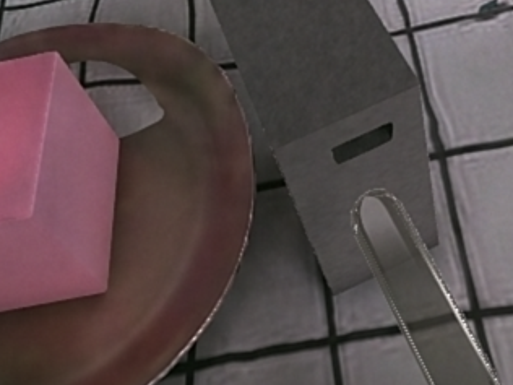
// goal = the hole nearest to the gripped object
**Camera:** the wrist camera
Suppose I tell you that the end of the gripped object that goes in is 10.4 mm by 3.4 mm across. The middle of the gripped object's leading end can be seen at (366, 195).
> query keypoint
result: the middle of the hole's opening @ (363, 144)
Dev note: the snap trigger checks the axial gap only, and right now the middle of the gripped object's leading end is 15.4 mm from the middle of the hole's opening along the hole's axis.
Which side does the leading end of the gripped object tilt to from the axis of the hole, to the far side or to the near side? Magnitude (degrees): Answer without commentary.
1° to the far side

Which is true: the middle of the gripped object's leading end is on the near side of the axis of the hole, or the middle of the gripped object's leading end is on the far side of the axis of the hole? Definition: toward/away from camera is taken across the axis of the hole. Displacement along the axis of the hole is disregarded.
Near side

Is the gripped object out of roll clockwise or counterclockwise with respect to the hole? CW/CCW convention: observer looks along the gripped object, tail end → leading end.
Counterclockwise

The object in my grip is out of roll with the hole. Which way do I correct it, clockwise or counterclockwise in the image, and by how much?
Clockwise, by 19°.

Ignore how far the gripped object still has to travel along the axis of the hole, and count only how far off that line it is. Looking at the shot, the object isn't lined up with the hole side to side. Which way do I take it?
Right

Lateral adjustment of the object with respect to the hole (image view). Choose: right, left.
Right
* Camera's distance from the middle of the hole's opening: 16.7 cm
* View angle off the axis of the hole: 60°
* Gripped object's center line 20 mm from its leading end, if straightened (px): (414, 292)
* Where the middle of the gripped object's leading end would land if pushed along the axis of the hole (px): (335, 132)
